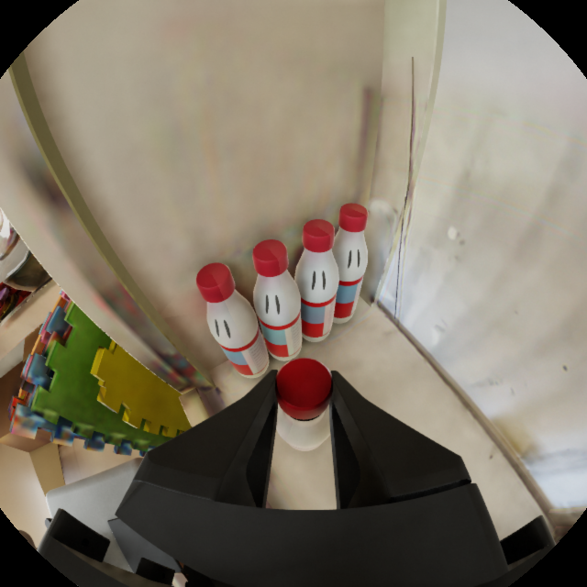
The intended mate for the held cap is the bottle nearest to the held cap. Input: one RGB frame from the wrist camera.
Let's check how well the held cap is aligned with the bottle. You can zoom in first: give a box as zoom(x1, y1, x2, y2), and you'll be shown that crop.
zoom(270, 360, 370, 460)
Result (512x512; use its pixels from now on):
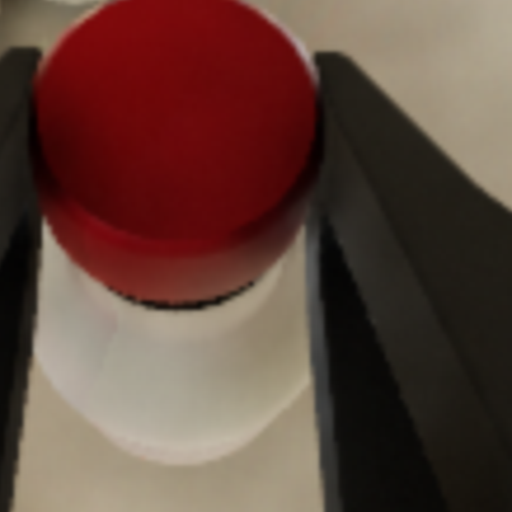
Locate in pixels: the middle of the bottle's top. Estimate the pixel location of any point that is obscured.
(179, 199)
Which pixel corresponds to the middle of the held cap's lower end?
(175, 170)
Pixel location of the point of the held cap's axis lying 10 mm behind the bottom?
(176, 129)
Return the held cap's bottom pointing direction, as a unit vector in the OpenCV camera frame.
[0.03, 0.68, 0.73]
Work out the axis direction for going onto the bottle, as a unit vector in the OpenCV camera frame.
[0.04, 0.61, 0.79]
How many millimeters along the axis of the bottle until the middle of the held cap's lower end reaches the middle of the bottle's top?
Can't tell exactly from nearly end-on: about 0 to 12 mm. A look from the side would help.
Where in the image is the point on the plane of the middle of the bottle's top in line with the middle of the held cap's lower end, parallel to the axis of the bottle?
(175, 177)
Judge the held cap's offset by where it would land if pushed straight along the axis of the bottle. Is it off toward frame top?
Yes
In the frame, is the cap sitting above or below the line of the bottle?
Above
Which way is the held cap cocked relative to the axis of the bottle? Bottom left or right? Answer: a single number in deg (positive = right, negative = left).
-1
